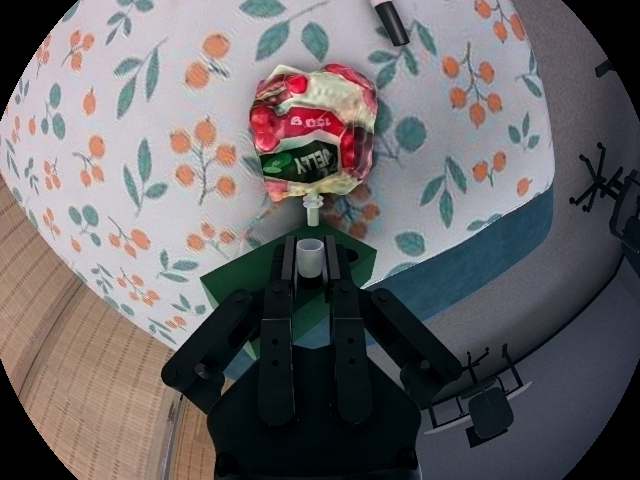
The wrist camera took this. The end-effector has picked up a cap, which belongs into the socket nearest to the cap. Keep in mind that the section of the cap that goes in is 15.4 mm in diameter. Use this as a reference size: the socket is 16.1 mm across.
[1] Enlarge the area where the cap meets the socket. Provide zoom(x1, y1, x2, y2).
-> zoom(260, 220, 360, 320)
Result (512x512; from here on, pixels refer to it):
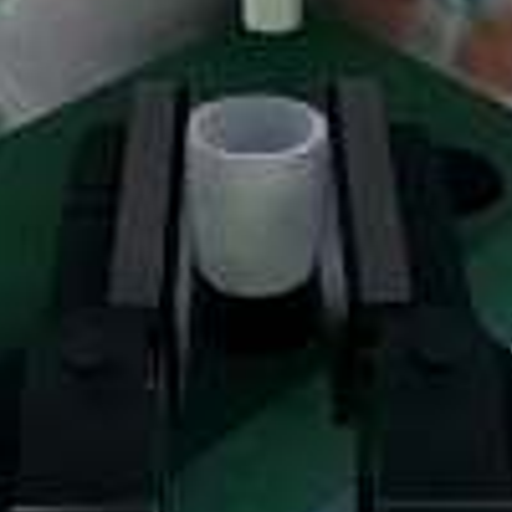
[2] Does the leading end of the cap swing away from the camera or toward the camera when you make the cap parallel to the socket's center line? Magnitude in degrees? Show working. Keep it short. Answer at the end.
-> If it were straight, the cap would be seen about 47° from end-on
It's seen about 55° from end-on
Its back end leans 55 - 47 = 8° away from the camera, so its leading end points toward the camera
Final answer: 8 degrees away
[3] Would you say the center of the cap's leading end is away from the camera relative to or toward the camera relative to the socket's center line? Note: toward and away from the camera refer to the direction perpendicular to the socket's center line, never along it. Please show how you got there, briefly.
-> Leading end at (255, 268), socket at (257, 311)
Gap along the axis ≈ 9.5 mm
Pushed straight in, it lands at (255, 322)
Its miss has a component of 11.0 px toward the camera
Scale that way ≈ 5.4 px/mm
Offset = 11.0 / 5.4 = 2.0 mm
Final answer: Toward
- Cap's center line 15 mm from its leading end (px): (255, 163)
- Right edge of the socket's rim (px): (318, 311)
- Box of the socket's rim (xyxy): [195, 269, 318, 355]
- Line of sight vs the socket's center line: 45 degrees
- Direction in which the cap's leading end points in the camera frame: [-0.02, 0.89, 0.45]
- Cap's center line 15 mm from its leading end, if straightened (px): (256, 173)
